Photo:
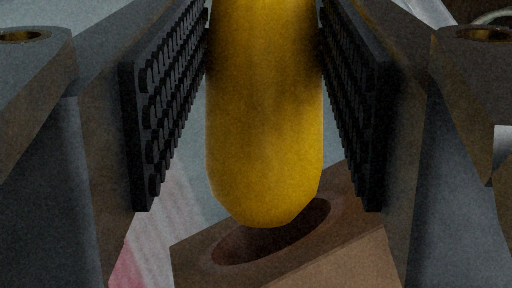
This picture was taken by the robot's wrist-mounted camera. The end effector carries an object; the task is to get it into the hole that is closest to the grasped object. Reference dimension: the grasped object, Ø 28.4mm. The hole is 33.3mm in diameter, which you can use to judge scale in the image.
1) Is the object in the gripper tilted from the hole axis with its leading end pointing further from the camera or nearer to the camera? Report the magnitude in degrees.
4.8 degrees further

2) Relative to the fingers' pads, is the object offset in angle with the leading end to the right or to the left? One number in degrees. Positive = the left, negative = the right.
-0.8

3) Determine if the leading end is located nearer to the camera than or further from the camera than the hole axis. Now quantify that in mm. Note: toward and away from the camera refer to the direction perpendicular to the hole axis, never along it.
4 mm nearer

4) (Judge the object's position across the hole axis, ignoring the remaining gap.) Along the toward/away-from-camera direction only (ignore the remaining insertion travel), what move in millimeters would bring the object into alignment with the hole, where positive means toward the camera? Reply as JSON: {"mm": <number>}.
{"mm": -4}

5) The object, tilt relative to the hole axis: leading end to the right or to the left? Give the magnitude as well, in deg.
23.0 degrees left

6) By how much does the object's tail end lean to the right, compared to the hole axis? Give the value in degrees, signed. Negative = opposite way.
23.0

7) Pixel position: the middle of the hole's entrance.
[270, 229]

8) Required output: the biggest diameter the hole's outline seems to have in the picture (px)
131

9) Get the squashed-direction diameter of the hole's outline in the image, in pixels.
41

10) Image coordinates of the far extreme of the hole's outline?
[262, 212]

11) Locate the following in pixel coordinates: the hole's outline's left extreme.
[211, 257]

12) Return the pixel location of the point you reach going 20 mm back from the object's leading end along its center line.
[263, 138]

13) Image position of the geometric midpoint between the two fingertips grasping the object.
[263, 23]

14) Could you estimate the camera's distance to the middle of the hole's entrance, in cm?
14.7 cm

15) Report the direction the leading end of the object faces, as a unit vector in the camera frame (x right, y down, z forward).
[0.02, 0.98, 0.21]

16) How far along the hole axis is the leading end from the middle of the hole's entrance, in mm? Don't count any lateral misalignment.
5 mm

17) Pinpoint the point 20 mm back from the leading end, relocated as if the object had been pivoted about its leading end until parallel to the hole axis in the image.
[230, 145]

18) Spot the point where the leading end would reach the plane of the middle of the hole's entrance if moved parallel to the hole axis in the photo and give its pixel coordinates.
[271, 234]
